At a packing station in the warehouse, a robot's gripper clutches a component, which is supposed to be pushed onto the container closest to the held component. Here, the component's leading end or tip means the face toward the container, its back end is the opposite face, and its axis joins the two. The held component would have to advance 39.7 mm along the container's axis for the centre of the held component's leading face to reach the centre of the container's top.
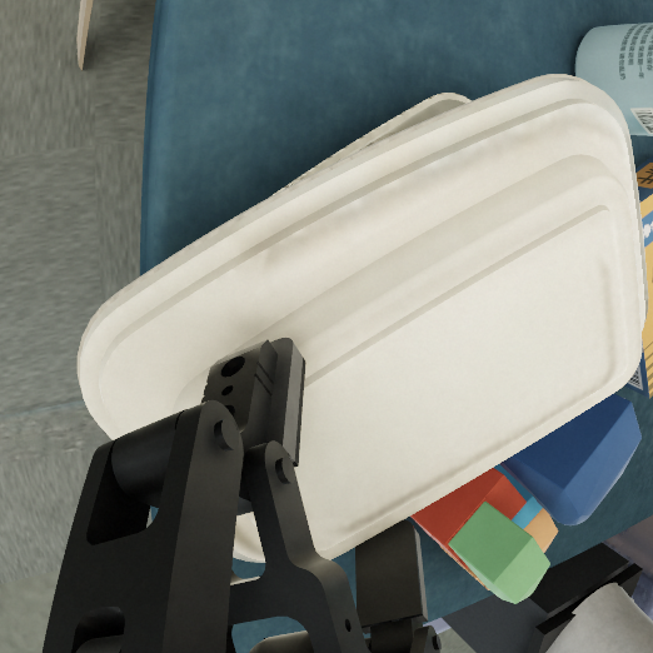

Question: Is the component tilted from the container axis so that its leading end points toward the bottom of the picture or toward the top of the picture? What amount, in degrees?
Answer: Up, 13°
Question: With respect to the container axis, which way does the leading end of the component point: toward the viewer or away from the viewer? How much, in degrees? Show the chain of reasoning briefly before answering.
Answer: Leading end at (406, 333)
20 mm back along its center line: (433, 363)
If it were straight, that would be at (444, 351)
The difference has a component of 4.4 px toward the viewer
At about 2.47 px/mm, that's 4.4 / 2.47 = 1.8 mm
Its back end leans asin(1.8 / 20) = 5° that way, so its leading end points away from the viewer
So: Away, 5°
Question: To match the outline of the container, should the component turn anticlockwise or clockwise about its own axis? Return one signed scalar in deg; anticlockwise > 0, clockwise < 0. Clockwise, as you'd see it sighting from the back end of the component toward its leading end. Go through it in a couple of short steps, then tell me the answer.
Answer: Across its leading end, its midline runs from (153, 477) to (630, 220)
Matched to the container, that would run from (164, 488) to (628, 205)
So it's rolled about 4° clockwise
So: 4
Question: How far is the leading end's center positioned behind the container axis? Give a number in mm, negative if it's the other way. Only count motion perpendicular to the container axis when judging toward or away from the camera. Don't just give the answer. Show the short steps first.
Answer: Leading end at (406, 333), container at (359, 306)
Gap along the axis ≈ 39.7 mm
Pushed straight on, it lands at (347, 305)
Its miss has a component of 10.6 px toward the viewer
Scale that way ≈ 2.19 px/mm
Offset = 10.6 / 2.19 = 4.8 mm
So: -4.8
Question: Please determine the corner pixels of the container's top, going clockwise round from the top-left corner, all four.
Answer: (72, 352), (470, 75), (545, 288), (258, 540)
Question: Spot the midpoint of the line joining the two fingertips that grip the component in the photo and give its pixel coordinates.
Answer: (334, 451)
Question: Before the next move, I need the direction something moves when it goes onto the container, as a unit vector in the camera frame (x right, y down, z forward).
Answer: [-0.53, -0.41, 0.74]
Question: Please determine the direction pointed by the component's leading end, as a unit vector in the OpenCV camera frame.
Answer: [-0.36, -0.58, 0.73]
